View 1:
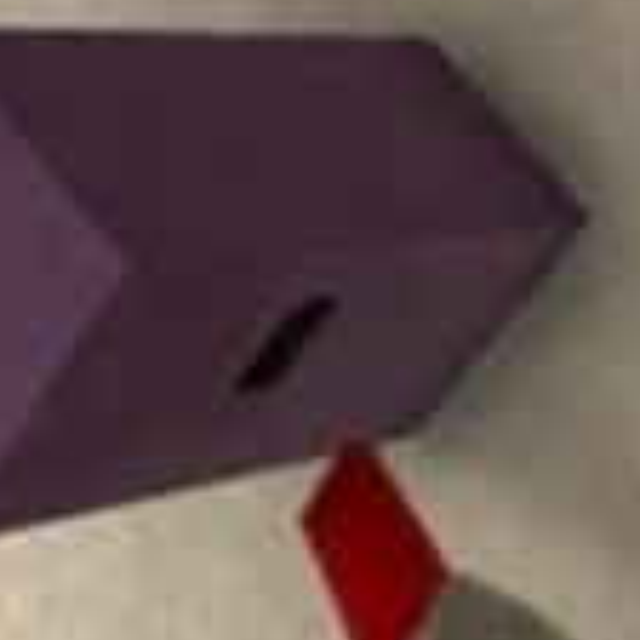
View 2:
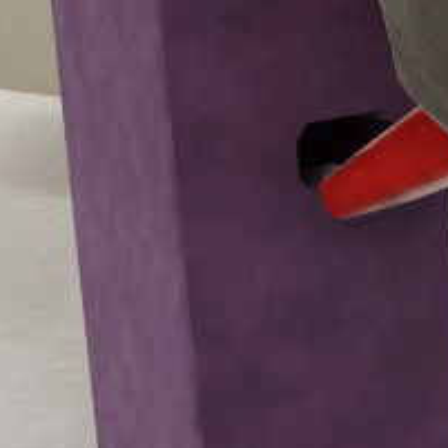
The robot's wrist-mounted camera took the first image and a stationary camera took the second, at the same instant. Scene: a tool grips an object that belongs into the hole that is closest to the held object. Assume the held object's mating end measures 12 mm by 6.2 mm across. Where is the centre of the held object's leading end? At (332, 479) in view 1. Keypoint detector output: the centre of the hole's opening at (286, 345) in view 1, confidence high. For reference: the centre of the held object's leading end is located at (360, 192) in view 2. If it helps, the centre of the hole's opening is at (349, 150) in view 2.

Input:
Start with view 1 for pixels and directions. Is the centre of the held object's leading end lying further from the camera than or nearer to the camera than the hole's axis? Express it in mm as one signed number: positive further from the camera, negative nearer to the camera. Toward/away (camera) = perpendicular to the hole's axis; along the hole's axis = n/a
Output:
5.2
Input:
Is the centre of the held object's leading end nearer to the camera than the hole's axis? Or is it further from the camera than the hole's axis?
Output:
further
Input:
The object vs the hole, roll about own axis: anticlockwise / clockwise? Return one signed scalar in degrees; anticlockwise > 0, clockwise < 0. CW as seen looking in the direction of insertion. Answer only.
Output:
2
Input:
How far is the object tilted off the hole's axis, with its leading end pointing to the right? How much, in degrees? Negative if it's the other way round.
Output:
9
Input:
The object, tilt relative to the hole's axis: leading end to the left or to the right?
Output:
right
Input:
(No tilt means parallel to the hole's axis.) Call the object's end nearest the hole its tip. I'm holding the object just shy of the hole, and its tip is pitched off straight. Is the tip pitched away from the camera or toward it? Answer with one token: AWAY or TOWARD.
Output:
AWAY
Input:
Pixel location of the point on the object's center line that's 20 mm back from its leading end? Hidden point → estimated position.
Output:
(404, 615)
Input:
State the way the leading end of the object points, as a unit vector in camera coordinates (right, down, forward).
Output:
[-0.39, -0.72, 0.57]
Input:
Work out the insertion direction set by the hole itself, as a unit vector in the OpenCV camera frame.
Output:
[-0.63, -0.75, 0.19]
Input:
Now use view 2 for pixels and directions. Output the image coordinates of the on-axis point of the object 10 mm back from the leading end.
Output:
(418, 161)
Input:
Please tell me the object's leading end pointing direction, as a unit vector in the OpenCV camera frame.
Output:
[-0.39, 0.42, 0.82]
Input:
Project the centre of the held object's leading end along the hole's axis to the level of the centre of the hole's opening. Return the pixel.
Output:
(297, 176)
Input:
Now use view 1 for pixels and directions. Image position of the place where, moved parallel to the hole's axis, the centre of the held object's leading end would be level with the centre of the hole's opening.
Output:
(259, 392)
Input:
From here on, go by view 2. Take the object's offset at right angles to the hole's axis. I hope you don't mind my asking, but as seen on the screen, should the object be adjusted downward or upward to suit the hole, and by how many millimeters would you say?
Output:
Upward, 4.2 mm
